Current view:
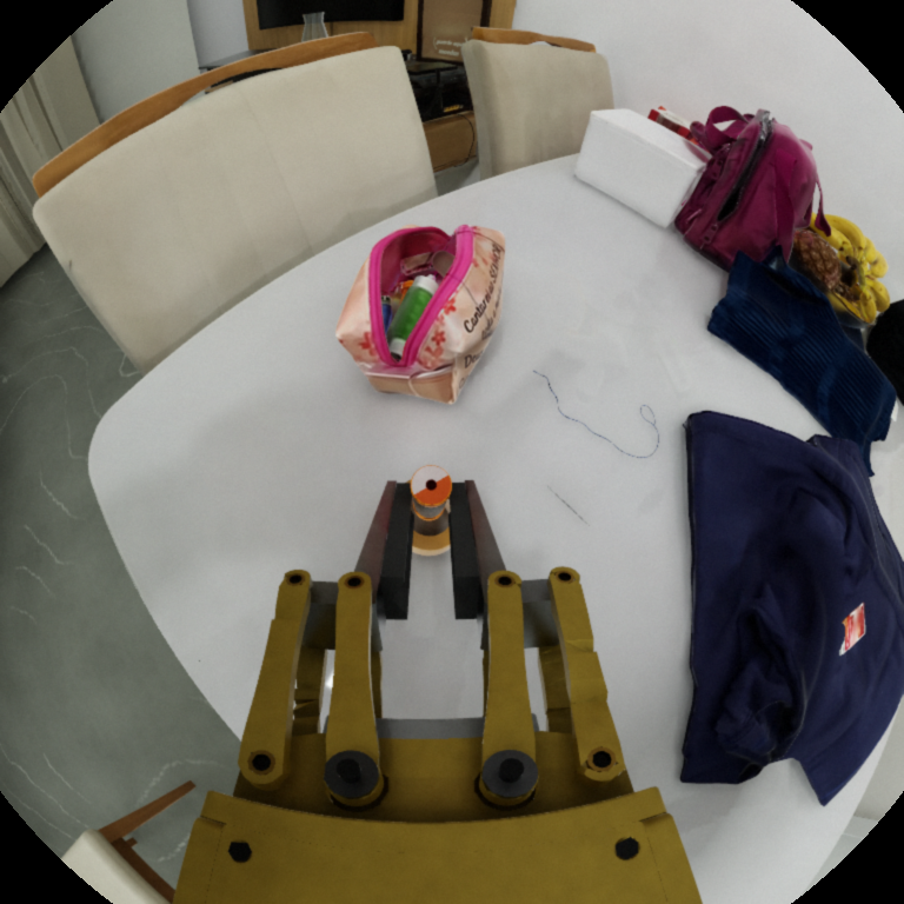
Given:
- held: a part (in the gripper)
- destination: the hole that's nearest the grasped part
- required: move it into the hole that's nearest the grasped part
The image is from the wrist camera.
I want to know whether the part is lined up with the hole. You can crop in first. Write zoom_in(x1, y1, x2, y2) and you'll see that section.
zoom_in(350, 440, 490, 580)
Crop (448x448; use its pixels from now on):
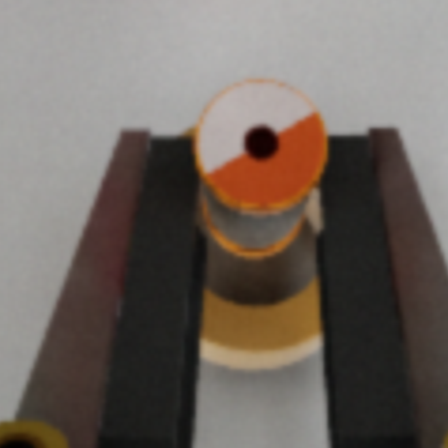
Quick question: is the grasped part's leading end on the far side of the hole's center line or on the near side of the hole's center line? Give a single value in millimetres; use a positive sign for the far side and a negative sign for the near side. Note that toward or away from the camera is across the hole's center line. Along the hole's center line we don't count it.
3
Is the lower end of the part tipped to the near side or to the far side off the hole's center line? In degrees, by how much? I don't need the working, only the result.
7.3 deg to the far side
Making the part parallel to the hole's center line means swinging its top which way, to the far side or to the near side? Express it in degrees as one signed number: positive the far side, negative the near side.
7.3
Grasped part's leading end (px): (254, 208)
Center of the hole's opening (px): (252, 229)
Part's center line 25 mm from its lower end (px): (256, 184)
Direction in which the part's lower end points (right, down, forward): [-0.07, 0.28, 0.96]
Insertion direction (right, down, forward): [-0.08, 0.40, 0.91]
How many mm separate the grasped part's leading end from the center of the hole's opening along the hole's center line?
Can't tell exactly when looking along the axis: about 1 to 24 mm. A look from the side would help.
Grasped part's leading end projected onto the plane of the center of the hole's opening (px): (253, 214)
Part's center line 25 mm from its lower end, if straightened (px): (259, 165)
